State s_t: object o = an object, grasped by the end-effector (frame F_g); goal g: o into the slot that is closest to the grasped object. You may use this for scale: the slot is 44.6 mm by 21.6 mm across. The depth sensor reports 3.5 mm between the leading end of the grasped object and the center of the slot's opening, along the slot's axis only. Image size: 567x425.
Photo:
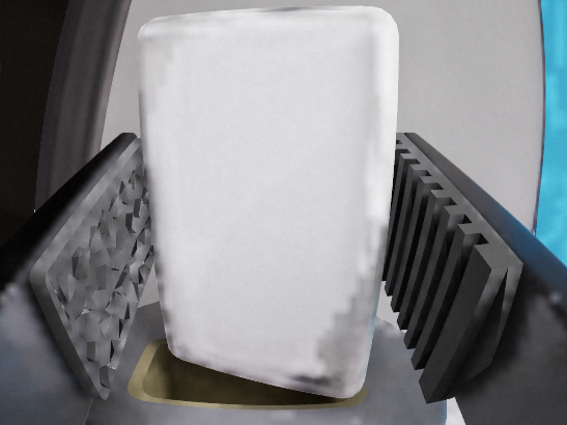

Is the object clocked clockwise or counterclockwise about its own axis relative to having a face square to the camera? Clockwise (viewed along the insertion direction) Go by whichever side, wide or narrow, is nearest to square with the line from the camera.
Clockwise
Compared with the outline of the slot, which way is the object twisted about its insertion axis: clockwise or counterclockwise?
It's twisted clockwise.
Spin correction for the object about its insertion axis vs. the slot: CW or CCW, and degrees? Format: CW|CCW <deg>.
CCW 18
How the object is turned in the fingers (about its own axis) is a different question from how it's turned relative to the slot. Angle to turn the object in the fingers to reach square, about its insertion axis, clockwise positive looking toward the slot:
-19°
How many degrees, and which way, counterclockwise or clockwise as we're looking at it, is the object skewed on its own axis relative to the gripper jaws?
19 degrees clockwise
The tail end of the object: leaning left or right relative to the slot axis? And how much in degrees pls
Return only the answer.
Left, 1°
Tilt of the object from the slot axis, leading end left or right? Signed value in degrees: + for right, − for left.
1
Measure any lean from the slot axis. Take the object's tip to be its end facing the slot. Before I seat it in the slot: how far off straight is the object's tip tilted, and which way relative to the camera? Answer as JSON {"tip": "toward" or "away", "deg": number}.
{"tip": "away", "deg": 6}
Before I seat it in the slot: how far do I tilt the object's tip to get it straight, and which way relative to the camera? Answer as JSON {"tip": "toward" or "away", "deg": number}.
{"tip": "toward", "deg": 6}
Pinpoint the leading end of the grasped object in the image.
(268, 360)
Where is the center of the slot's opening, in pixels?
(246, 372)
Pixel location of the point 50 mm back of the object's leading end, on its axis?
(268, 130)
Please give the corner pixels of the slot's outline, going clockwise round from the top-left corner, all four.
(160, 340), (338, 344), (355, 401), (135, 395)
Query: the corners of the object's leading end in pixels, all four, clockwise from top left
(204, 320), (364, 350), (354, 404), (170, 361)
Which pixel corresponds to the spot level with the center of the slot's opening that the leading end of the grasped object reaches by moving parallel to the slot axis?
(268, 372)
